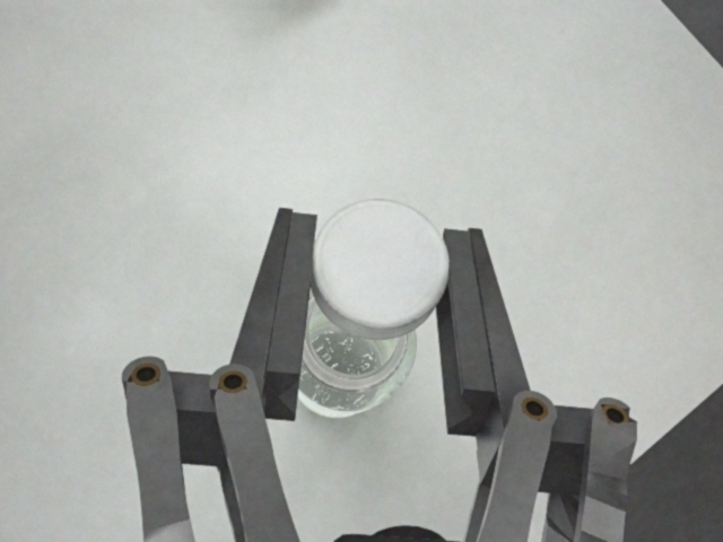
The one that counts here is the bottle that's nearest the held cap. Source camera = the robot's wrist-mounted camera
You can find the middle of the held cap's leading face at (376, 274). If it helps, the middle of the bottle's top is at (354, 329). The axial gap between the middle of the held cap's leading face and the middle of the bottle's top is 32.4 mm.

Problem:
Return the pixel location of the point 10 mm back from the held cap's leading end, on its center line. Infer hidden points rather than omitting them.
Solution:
(380, 263)
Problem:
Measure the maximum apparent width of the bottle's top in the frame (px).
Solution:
101 px
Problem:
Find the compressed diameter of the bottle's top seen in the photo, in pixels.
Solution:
99 px
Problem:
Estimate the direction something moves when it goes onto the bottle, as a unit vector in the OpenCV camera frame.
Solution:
[-0.07, 0.23, 0.97]
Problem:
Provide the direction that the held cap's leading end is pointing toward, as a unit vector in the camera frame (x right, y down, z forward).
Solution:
[-0.09, 0.33, 0.94]
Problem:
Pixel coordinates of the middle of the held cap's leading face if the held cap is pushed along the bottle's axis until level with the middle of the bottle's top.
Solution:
(367, 295)
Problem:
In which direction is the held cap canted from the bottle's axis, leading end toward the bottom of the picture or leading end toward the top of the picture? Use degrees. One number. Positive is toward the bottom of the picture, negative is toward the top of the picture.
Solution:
6
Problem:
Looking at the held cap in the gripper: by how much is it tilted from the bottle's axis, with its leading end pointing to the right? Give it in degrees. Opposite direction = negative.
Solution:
-1
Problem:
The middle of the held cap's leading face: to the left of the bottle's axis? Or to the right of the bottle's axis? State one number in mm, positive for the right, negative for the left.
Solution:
5
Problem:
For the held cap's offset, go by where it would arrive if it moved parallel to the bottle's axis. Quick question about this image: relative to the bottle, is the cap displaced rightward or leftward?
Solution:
It's displaced rightward.
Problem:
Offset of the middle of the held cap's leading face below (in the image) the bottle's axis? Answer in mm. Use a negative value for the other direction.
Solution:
-12
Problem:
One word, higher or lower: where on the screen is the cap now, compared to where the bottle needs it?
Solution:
higher
